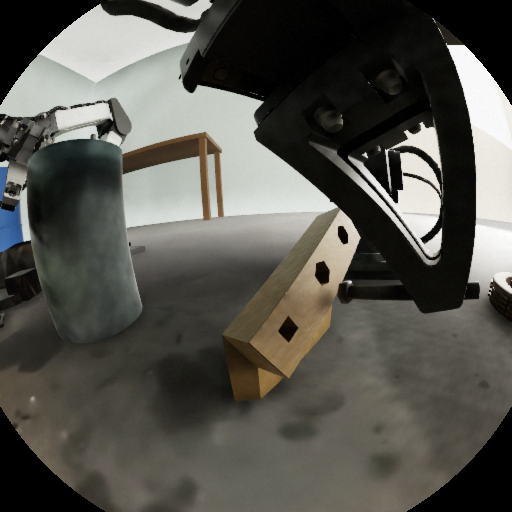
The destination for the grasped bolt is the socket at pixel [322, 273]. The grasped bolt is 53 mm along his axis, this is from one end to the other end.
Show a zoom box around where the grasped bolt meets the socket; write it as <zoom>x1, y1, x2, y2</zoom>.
<zoom>290, 200, 460, 370</zoom>
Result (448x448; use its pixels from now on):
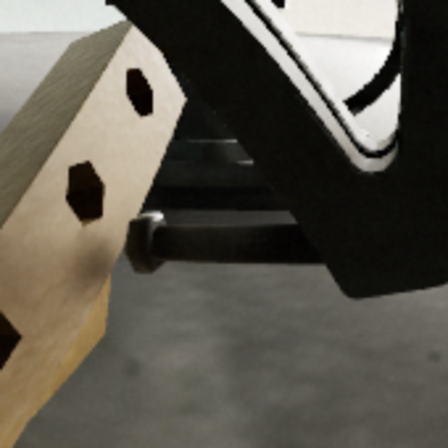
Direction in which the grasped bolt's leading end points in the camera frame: [-0.59, 0.08, 0.80]
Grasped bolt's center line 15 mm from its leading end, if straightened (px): (224, 232)
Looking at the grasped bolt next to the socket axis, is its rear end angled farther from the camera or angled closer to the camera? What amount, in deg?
2° farther
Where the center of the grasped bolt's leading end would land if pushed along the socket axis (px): (113, 244)
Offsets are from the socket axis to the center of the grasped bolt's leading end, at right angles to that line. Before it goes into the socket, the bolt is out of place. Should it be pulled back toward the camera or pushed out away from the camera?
Pulled back
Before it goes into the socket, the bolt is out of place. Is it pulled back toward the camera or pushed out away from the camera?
Pushed out
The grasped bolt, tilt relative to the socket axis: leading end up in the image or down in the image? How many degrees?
7° up
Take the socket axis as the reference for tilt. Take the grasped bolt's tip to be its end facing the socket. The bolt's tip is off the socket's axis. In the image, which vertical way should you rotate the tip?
Down
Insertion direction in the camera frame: [-0.55, 0.20, 0.81]
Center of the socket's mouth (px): (86, 192)
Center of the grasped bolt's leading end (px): (136, 242)
